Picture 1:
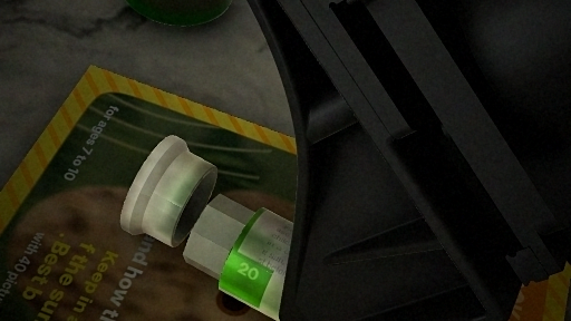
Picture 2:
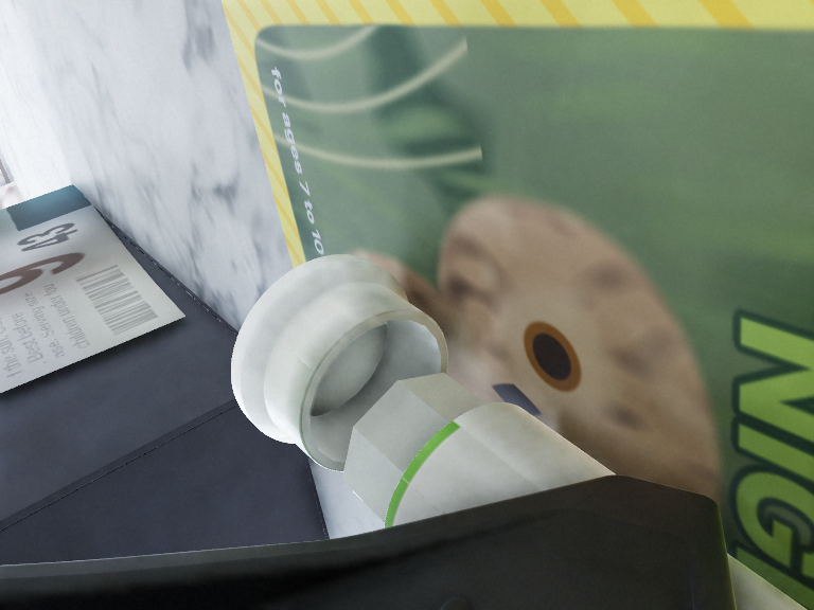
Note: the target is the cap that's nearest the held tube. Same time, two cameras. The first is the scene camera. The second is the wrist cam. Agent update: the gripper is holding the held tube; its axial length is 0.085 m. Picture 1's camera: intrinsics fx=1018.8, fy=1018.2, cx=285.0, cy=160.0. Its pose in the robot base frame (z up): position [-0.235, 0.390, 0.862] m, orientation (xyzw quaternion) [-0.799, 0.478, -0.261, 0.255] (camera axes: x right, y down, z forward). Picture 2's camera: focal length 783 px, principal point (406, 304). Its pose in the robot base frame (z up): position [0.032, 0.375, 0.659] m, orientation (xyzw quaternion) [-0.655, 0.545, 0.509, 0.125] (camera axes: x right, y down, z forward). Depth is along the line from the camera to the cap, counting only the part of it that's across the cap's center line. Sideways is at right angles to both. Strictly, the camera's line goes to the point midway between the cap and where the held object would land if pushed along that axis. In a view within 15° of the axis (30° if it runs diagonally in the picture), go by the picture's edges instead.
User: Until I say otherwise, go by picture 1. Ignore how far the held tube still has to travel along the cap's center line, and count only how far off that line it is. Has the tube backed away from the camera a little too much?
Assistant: No
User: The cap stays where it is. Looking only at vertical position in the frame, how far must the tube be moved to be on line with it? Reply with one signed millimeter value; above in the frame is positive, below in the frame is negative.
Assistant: +4.6 mm
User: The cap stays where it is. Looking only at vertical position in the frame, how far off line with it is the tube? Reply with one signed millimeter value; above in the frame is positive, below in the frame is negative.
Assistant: -4.6 mm
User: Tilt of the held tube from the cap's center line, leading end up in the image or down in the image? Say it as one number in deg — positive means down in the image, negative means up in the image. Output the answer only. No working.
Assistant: 0
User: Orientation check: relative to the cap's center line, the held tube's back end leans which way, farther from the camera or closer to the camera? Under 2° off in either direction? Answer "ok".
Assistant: ok
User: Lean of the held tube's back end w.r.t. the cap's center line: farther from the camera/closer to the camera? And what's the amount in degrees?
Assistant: 1° closer
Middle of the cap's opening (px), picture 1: (195, 207)
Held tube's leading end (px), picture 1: (202, 227)
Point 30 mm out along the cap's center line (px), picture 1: (278, 251)
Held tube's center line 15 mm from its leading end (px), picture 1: (244, 250)
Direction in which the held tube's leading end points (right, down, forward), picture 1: [-0.88, -0.45, 0.18]
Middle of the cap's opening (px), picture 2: (378, 393)
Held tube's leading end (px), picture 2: (405, 438)
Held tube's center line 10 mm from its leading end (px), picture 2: (446, 474)
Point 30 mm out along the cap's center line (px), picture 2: (514, 501)
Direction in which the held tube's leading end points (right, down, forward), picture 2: [-0.60, -0.41, 0.69]
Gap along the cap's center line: 6.0 mm
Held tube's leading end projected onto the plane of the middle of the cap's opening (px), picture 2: (383, 419)
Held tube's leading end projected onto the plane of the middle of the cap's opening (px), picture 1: (186, 218)
